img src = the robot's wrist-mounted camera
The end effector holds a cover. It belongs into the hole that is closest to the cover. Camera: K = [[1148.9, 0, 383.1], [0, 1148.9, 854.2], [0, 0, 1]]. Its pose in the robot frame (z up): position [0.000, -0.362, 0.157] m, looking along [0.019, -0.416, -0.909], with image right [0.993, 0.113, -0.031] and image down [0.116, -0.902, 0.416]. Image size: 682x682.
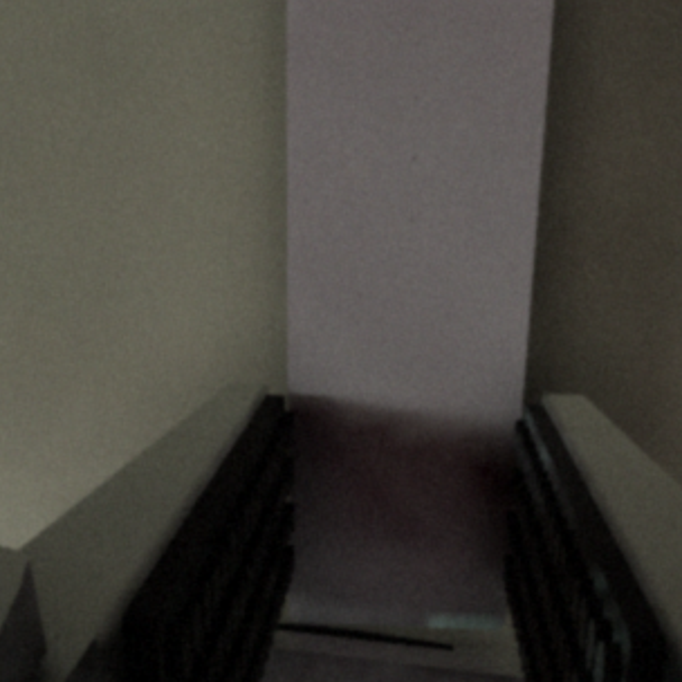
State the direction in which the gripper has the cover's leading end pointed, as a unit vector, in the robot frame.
[0.08, -1.00, 0.01]

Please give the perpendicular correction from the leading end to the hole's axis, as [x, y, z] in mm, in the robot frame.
[-6.3, 0.0, 3.2]

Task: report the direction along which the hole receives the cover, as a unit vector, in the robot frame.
[0.00, -1.00, 0.00]

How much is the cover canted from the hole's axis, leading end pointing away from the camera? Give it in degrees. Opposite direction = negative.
-0.6

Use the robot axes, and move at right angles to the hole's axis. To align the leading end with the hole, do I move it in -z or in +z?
+z

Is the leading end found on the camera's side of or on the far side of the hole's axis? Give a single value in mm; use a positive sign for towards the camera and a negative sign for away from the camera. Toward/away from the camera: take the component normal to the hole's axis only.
-3.1

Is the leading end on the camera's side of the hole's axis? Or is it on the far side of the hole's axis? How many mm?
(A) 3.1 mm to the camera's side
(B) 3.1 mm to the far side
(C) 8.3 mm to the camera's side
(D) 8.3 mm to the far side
B

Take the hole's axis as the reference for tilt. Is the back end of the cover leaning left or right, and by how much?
Left, 4.6°

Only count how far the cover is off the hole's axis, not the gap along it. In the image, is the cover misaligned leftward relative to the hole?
No

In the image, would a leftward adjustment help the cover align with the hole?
Yes
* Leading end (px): [396, 624]
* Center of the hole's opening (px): [341, 632]
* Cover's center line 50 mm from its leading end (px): [415, 129]
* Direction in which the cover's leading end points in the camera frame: [-0.03, 0.91, 0.41]
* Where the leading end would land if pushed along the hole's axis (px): [395, 632]
